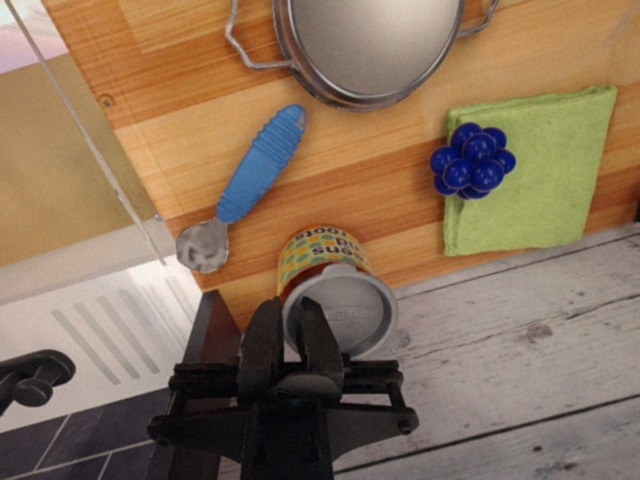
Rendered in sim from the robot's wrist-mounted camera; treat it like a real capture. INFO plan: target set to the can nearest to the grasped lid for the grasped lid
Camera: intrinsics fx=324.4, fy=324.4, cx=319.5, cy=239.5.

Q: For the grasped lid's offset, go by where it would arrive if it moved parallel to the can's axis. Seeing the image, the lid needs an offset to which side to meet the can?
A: The left
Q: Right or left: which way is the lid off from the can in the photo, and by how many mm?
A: Right, 3.5 mm
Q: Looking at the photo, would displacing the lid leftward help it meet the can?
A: Yes
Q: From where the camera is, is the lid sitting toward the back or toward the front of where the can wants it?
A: front
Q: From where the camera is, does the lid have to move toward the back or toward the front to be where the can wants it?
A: back
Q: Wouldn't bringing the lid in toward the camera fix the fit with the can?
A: No
